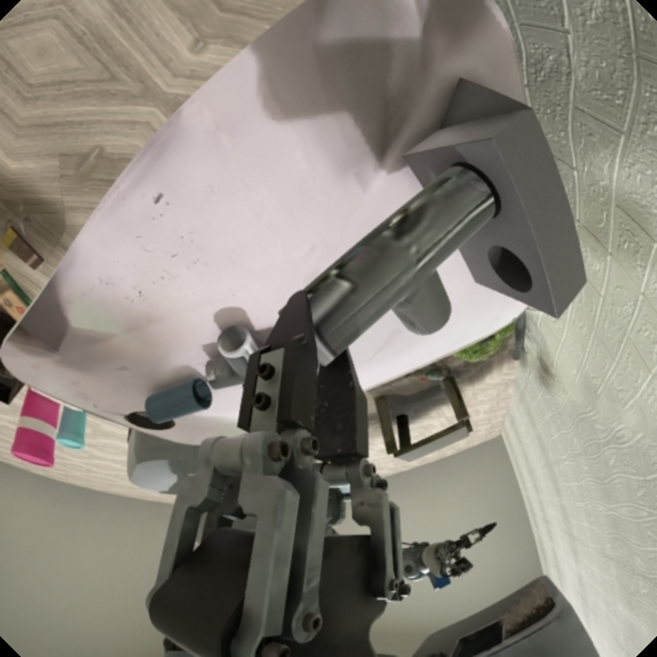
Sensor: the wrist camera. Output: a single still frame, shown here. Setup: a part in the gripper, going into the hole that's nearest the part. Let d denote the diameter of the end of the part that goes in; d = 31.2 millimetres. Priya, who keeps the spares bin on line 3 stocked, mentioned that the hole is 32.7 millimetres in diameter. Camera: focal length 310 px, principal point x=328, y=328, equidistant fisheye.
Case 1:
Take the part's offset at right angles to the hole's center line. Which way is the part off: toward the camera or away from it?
Away from the camera, 3 mm.
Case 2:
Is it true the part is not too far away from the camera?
No
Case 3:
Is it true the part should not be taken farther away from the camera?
Yes
